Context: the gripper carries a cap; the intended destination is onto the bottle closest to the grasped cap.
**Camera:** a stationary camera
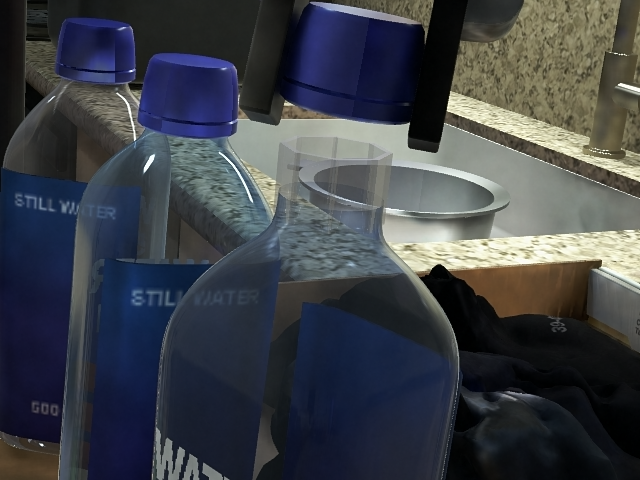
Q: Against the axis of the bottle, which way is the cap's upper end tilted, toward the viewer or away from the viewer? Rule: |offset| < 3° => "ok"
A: ok
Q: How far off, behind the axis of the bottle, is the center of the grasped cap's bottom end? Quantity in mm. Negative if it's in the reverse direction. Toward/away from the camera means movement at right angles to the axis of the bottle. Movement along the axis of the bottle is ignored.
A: -2.5
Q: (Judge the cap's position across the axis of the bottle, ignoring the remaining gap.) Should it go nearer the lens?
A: No
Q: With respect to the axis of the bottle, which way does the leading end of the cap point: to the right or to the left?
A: left
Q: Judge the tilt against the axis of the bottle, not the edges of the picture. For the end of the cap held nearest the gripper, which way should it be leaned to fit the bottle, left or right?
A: left
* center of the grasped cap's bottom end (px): (347, 108)
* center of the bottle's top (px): (336, 147)
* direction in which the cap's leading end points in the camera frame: [-0.18, 0.94, 0.28]
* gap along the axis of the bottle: 9.6 mm
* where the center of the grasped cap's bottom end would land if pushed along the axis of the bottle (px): (342, 150)
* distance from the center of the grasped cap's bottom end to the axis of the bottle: 3.0 mm
